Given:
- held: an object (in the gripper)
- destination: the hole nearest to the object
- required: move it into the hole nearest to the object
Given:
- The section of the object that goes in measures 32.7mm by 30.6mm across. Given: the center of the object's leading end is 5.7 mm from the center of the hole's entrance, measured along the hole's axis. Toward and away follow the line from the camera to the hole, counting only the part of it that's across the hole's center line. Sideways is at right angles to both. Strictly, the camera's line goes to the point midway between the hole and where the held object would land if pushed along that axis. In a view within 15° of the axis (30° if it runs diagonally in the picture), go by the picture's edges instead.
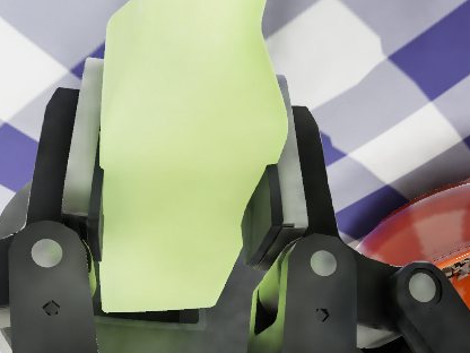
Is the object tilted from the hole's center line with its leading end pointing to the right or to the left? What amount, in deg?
right, 8 degrees

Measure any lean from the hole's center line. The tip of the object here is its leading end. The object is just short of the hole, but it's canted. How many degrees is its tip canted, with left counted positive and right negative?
-8°

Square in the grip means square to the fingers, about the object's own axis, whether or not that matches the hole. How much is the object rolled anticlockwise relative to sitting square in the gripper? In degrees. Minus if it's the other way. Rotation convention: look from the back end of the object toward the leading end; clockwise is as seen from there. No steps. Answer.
+6

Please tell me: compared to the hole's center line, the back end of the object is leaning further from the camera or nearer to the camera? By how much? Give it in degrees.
nearer, 4 degrees

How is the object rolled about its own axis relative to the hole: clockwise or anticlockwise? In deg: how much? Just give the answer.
anticlockwise, 5 degrees

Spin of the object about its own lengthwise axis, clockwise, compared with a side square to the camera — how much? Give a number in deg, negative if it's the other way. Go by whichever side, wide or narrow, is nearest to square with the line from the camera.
-14

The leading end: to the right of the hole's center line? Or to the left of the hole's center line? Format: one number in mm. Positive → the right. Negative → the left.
+2.1

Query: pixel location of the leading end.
(153, 268)

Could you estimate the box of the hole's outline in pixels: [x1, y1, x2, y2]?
[82, 220, 200, 325]

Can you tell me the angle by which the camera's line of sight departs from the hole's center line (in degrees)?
27 degrees

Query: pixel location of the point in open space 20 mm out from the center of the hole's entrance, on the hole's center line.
(158, 245)

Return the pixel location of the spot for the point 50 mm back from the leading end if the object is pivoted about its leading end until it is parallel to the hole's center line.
(205, 178)

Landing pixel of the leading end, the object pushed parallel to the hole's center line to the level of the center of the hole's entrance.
(149, 275)
